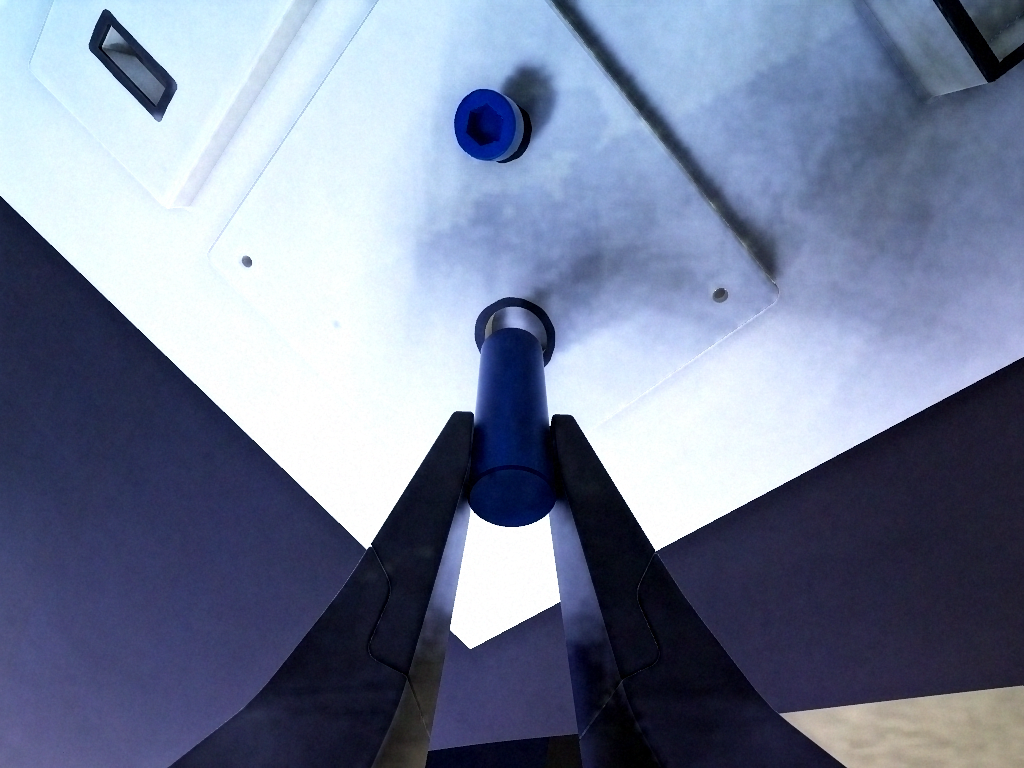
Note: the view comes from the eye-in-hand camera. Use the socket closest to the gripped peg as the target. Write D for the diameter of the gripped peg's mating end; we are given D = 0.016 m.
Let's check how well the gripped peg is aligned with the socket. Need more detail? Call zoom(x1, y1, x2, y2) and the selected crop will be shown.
zoom(310, 320, 590, 600)
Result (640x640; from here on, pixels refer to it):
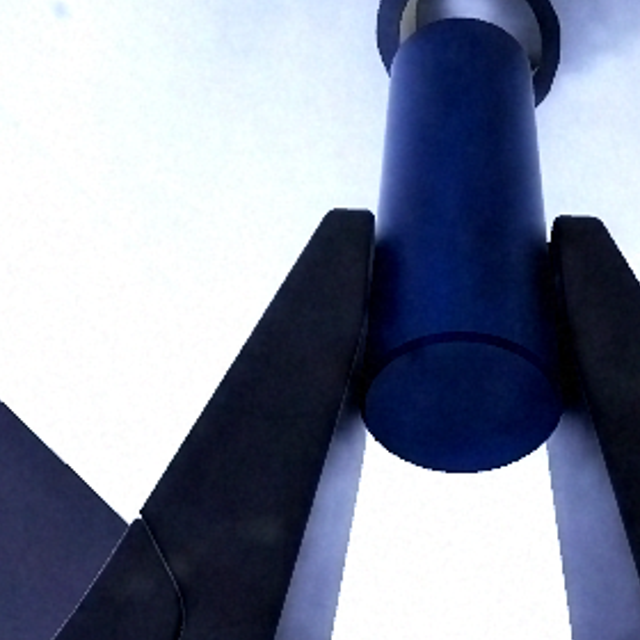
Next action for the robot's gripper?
Swing the gripped peg's tail end 12° to the left and 12° toward the top of the picture, pivoting on its leading end. Shift the gripped peg 2.6 mm toward the top of the picture. Then slide it straight in.
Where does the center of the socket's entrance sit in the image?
[468, 41]
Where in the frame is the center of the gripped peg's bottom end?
[461, 77]
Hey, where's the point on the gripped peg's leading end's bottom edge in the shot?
[461, 136]
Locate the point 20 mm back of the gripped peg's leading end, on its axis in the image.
[459, 183]
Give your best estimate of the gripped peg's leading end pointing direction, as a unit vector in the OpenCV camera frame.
[0.01, -0.57, 0.82]
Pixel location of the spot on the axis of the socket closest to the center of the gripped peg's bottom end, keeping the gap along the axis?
[458, 55]
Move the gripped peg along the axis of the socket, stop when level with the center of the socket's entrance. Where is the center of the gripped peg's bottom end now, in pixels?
[470, 63]
